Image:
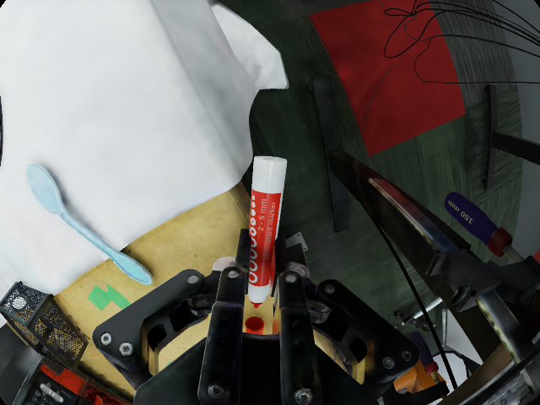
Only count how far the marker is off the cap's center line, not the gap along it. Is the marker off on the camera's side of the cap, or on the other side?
the camera's side
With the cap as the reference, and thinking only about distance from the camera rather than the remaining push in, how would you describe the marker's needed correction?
Further from the camera
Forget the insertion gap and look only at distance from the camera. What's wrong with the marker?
Too close to the camera.
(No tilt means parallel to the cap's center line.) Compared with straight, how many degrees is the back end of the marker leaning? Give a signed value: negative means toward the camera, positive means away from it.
+5°
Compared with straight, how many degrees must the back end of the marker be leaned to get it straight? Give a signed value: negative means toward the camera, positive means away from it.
-5°
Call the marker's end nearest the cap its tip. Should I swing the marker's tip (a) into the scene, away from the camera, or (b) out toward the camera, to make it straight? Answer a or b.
a
